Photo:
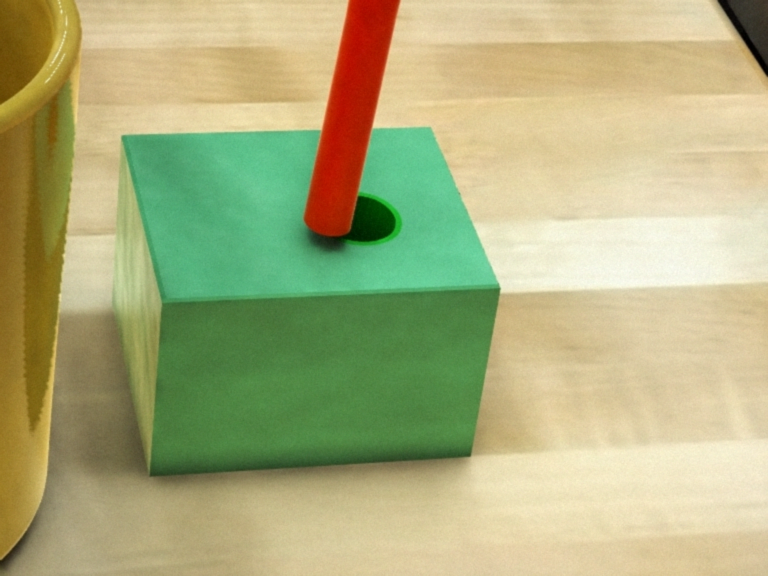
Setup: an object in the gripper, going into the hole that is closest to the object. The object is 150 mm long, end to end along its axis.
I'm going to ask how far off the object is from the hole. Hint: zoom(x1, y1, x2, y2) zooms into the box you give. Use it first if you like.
zoom(170, 40, 460, 330)
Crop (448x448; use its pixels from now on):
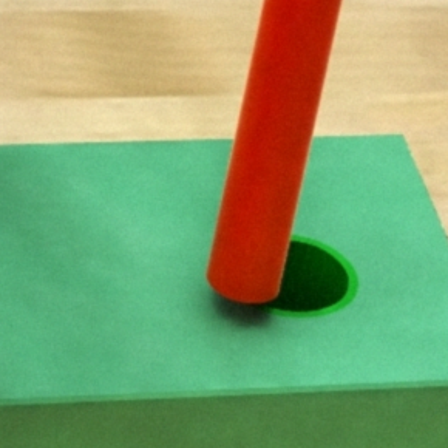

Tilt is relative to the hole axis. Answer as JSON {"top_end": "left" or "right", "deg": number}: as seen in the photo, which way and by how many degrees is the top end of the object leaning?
{"top_end": "right", "deg": 4.4}

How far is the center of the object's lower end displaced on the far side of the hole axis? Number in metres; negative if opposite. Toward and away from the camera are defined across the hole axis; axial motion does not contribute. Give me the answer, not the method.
-0.0077

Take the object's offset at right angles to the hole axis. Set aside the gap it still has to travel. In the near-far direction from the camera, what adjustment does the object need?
Move it farther from the camera.

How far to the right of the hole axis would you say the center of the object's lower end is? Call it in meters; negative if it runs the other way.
-0.0057

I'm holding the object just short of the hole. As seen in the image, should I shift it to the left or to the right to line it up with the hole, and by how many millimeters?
To the right, 5.7 mm

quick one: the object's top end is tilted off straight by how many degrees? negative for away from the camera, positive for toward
-4.5°

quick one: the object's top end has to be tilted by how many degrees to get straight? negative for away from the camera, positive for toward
+4.5°

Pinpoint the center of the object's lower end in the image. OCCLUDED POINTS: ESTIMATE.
[242, 282]

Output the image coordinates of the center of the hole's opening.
[289, 275]

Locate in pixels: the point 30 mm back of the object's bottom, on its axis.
[288, 67]

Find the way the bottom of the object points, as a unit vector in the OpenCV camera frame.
[-0.19, 0.83, 0.52]

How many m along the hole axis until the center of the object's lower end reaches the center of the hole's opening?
0.0034 m

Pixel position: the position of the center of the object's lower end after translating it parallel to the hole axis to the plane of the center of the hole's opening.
[239, 304]
